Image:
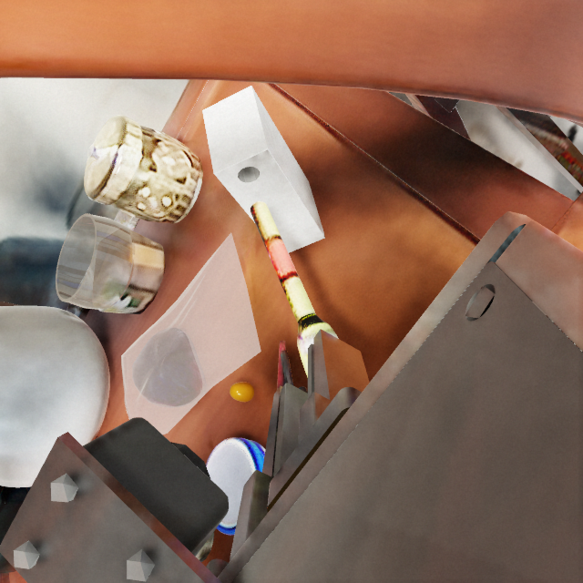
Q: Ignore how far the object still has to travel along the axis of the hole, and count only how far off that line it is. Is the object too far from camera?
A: No
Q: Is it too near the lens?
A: Yes
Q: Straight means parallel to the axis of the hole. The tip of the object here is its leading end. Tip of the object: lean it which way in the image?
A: Right
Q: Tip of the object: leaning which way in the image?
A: Left
